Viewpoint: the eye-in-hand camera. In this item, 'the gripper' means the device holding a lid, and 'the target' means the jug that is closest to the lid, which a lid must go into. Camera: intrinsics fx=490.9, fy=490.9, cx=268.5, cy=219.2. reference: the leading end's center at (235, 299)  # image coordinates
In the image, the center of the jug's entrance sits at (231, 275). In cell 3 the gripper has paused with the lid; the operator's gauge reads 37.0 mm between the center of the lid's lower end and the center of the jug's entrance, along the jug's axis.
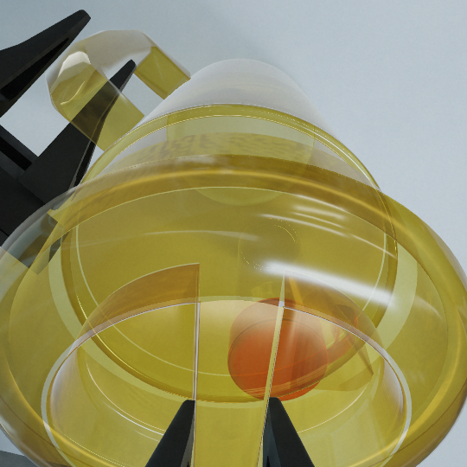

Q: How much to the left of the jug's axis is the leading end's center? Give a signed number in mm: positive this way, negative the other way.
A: -2.3
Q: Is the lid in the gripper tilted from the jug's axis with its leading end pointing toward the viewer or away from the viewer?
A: Toward
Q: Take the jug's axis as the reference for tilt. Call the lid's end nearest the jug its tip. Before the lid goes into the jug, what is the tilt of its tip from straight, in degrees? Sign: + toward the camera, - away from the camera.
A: +11°
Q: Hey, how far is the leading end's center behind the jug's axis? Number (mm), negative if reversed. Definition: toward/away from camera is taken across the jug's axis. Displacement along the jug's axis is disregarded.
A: -11.4
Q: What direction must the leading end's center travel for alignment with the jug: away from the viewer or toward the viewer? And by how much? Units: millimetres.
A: Away, 11.4 mm
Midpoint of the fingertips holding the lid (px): (230, 412)
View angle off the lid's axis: 44 deg
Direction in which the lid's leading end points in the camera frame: [-0.02, -0.56, 0.83]
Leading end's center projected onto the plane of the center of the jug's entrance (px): (238, 252)
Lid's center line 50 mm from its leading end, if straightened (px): (230, 398)
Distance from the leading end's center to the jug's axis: 11.6 mm
